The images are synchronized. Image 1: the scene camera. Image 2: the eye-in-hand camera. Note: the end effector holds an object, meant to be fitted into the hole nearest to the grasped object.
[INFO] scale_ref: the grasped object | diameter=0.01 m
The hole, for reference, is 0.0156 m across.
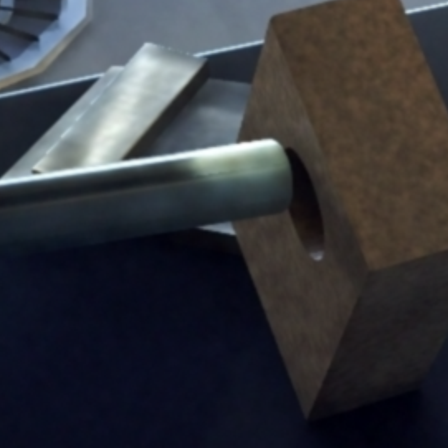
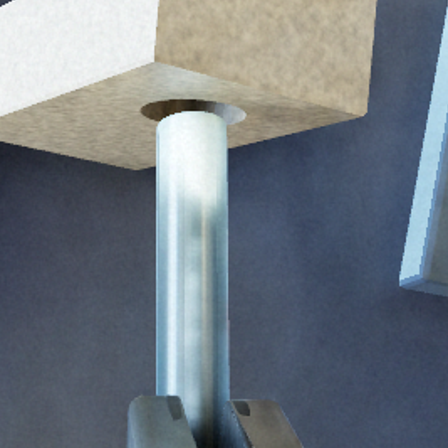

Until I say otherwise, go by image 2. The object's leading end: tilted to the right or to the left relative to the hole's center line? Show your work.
Leading end at (191, 124)
30 mm back along its center line: (192, 325)
If it were straight, that would be at (173, 331)
The difference has a component of 17.9 px to the right
At about 7.07 px/mm, that's 17.9 / 7.07 = 2.5 mm
Its rear end leans asin(2.5 / 30) = 5° that way, so its leading end points to the left
=> left

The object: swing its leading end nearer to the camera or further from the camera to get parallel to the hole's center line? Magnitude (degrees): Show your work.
If it were straight, the object would be seen about 76° from end-on
It's seen about 66° from end-on
Its rear end leans 76 - 66 = 10° nearer to the camera, so its leading end points further from the camera
=> 10° nearer

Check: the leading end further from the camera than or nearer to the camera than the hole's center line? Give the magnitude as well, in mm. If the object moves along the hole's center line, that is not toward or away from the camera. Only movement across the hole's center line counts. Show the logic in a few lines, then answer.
Image 2: leading end at (191, 124), hole at (192, 113)
Image 1: leading end at (277, 175), hole at (302, 203)
Let g be the gap along the axis, d the offset away from image 2's camera, and s the offset to the right in image 2
s ≈ 0.0 mm
In image 2 it looks 1.6 mm out along the axis: 0.97 g + 0.25 d = 1.6
In image 1 it looks -4.4 mm across the axis (down is positive): 0.84 d + 0.54 s = -4.4
Solving: g = 3.0 mm, d = -5.2 mm
=> 5.2 mm nearer
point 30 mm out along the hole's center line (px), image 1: (89, 264)
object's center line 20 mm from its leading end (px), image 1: (138, 197)
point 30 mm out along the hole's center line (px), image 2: (175, 314)
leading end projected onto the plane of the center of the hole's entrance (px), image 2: (193, 104)
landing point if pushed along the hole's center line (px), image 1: (298, 170)

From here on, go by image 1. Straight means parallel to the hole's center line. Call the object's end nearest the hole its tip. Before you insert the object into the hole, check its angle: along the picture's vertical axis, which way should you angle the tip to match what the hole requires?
Up

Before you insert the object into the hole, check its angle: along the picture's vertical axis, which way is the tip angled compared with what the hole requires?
Down
